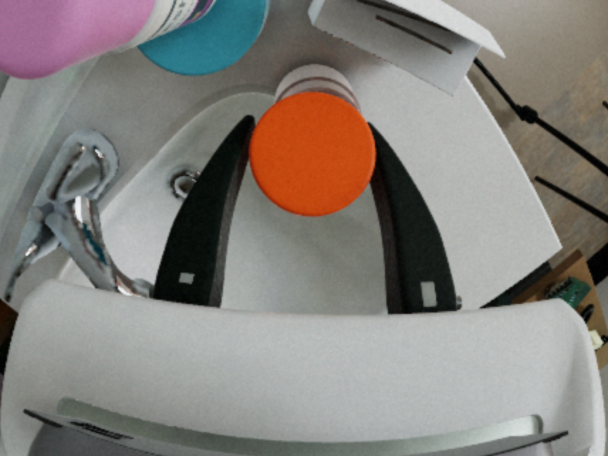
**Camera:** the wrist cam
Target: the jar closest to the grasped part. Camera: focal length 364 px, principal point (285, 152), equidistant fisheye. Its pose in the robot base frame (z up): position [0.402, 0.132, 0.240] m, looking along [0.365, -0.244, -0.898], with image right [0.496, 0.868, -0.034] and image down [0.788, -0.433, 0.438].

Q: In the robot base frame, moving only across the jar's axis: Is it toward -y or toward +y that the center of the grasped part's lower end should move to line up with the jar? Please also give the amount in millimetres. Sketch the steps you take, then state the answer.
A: Move to the right ≈ 4.7 mm, along [0.39, 0.92, 0.00]
Move further from the camera ≈ 0.5 mm, along [0.92, -0.39, 0.00]
y: 4.7 × 0.92 + 0.5 × -0.39 = 4.1 mm
Final answer: +y, 4.1 mm
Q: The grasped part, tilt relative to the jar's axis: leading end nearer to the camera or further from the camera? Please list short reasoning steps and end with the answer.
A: Leading end at (311, 158)
10 mm back along its center line: (312, 154)
If it were straight, that would be at (312, 169)
The difference has a component of 12.2 px nearer to the camera
At about 1.99 px/mm, that's 12.2 / 1.99 = 6.1 mm
Its back end leans asin(6.1 / 10) = 38° that way, so its leading end points further from the camera
Final answer: Further
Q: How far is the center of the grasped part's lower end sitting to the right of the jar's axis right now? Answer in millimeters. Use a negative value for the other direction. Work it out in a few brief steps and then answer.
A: Leading end at (311, 158), jar at (318, 130)
Gap along the axis ≈ 34.6 mm
Pushed straight on, it lands at (309, 130)
Its miss has a component of 8.3 px to the left
Scale that way ≈ 1.79 px/mm
Offset = 8.3 / 1.79 = 4.6 mm
Final answer: -4.6
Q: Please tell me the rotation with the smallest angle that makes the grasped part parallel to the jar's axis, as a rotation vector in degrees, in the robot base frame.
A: [18, 33, 0]
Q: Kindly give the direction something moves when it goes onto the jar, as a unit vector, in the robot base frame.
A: [0.00, 0.00, -1.00]
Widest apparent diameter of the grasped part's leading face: 116 px
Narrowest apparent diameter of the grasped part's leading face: 113 px
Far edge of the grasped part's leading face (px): (319, 217)
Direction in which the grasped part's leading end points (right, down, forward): [0.04, 0.21, 0.98]
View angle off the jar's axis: 23 deg
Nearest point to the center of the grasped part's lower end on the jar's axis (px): (321, 159)
